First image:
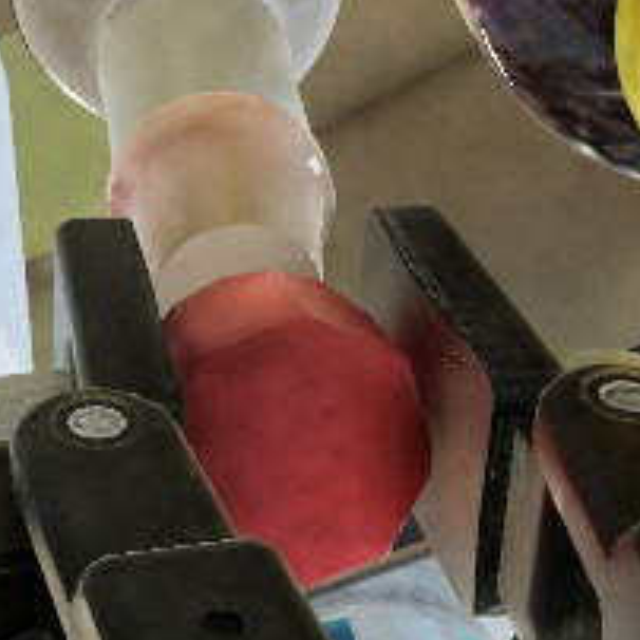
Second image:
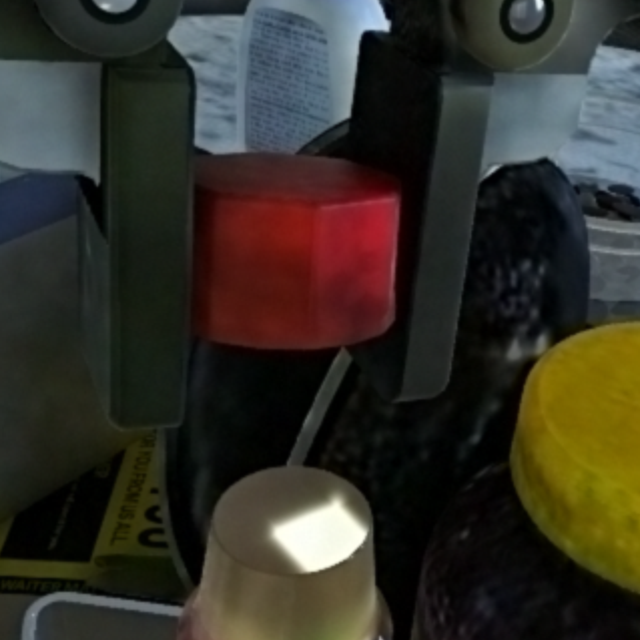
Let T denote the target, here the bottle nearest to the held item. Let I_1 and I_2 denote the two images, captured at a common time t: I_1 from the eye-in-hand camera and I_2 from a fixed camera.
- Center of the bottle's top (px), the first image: [237, 296]
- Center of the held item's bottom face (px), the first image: [259, 397]
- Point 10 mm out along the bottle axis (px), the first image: [247, 350]
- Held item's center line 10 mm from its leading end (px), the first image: [283, 439]
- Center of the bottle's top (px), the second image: [293, 517]
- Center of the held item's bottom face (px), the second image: [280, 310]
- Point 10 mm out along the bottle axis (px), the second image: [296, 449]
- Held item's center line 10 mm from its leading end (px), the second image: [283, 218]
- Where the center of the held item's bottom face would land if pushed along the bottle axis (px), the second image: [273, 488]
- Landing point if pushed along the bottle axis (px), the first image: [232, 254]
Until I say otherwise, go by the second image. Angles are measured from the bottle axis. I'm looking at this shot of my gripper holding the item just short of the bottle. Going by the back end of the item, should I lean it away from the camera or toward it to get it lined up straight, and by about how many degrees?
Toward the camera, 15°
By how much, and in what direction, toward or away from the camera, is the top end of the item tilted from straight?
15° away from the camera
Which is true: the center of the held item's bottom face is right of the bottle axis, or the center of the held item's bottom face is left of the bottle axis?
Left
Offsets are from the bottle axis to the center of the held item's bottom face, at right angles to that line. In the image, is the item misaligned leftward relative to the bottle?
Yes
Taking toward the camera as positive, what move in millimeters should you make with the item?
5 mm
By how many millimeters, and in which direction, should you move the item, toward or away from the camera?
5 mm toward the camera
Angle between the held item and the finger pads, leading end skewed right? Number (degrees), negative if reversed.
0
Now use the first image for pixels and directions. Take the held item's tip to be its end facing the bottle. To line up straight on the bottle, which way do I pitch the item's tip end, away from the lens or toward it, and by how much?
Toward the lens, 13°
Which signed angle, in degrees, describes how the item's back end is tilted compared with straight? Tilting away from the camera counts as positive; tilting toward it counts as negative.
-13°
